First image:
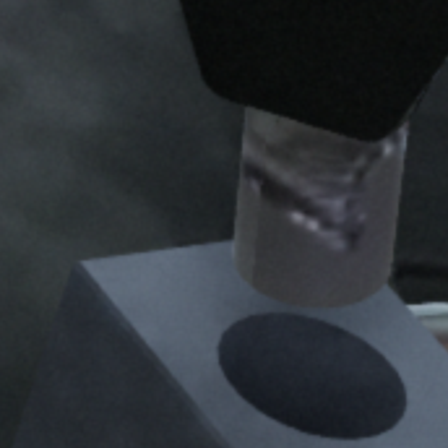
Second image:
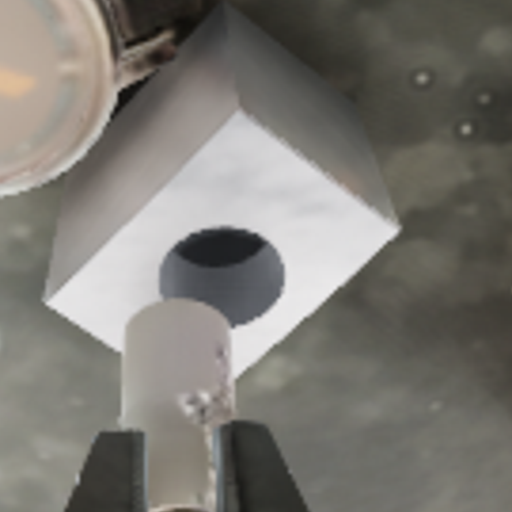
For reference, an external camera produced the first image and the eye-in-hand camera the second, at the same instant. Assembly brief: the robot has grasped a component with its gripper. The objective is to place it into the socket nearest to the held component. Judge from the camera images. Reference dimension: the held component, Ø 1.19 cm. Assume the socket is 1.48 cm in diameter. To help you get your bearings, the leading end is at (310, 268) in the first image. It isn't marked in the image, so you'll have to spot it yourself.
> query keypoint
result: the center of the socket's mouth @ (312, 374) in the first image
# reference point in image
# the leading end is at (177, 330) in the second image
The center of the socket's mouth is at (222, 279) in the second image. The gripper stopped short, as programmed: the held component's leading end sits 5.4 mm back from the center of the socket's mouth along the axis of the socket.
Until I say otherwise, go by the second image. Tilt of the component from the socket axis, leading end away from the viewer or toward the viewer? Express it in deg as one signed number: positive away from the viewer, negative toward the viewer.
-12
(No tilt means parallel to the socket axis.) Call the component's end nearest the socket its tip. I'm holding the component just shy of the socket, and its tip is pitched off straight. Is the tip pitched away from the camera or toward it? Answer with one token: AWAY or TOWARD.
TOWARD
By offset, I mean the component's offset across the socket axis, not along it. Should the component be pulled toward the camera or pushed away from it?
pulled
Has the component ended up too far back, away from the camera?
Yes
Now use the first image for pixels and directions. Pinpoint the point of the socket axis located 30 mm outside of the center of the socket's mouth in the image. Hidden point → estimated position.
(436, 49)
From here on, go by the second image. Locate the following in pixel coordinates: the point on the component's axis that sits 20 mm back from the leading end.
(179, 481)
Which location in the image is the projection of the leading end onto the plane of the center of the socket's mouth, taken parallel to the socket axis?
(176, 302)
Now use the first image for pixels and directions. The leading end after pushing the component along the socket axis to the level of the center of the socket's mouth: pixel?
(290, 323)
